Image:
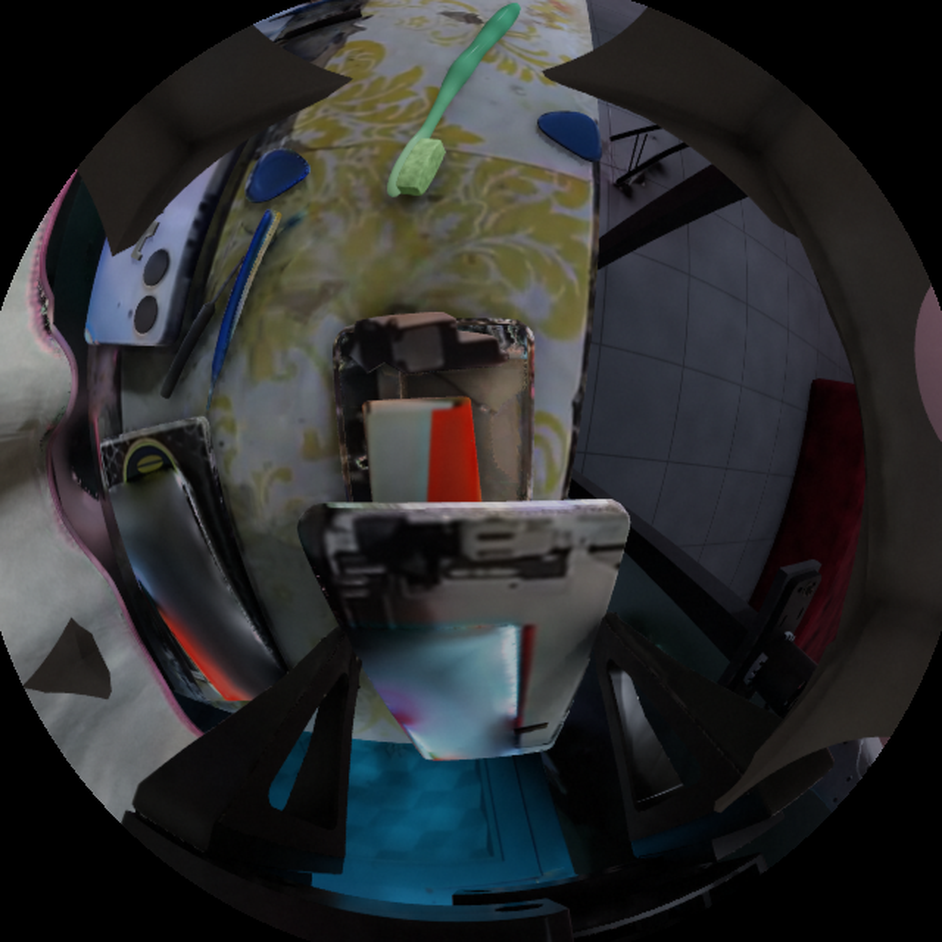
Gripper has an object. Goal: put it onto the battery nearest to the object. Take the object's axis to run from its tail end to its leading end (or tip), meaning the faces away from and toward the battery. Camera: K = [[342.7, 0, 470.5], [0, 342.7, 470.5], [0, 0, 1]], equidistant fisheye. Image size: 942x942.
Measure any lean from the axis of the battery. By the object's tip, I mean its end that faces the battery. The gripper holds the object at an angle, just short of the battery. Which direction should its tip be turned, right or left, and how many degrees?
Left, 3.3 degrees
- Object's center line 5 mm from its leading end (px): (475, 699)
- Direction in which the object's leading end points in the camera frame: [-0.05, -0.42, 0.91]
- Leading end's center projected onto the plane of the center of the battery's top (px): (464, 616)
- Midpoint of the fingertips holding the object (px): (475, 639)
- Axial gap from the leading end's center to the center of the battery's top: 42.8 mm

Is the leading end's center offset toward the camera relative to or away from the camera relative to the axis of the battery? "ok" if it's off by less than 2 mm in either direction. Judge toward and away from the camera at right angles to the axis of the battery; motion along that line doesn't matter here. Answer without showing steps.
Away

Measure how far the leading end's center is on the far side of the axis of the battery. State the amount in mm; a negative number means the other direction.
34.2

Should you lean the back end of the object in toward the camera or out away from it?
toward

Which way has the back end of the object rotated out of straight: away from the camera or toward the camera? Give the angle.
Away from the camera, 8.4°
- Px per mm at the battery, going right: 2.4
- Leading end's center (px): (474, 687)
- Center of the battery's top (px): (437, 556)
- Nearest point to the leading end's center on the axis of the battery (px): (440, 624)
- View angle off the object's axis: 61.0 degrees
